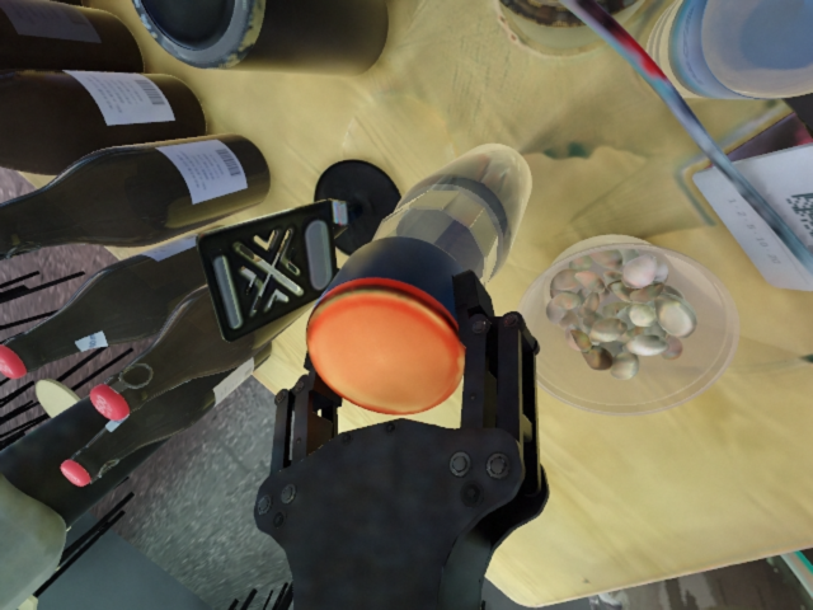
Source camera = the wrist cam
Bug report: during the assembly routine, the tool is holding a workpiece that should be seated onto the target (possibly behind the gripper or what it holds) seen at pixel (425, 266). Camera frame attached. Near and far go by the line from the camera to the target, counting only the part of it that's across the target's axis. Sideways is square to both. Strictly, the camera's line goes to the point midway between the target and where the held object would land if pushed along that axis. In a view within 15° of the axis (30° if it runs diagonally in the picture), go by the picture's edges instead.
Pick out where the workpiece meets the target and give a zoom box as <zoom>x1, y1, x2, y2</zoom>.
<zoom>300, 160, 560, 420</zoom>
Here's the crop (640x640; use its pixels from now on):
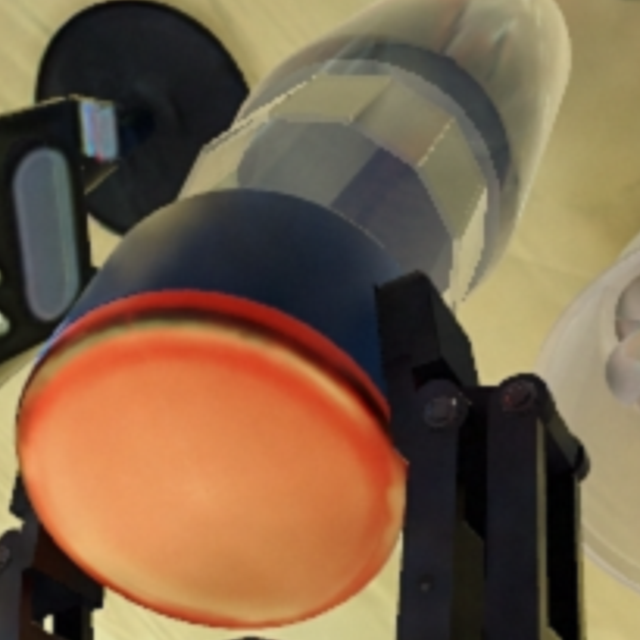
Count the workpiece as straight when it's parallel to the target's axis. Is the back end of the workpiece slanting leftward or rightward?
It slants rightward.
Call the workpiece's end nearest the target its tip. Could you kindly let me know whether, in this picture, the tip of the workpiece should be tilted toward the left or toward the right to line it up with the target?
The tip should be tilted toward the right.
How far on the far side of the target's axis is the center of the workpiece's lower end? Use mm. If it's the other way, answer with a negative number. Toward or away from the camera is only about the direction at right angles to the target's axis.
14.3
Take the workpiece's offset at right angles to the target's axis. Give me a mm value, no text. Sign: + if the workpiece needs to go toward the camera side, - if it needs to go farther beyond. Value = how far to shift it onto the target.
14.3
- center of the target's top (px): (309, 263)
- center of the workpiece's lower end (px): (258, 349)
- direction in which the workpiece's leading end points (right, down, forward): [0.20, -0.51, 0.84]
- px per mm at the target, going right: 5.4
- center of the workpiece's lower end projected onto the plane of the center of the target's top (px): (278, 322)
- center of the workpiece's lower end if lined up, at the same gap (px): (289, 287)
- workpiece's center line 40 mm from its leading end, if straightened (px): (166, 468)
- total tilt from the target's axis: 8 degrees
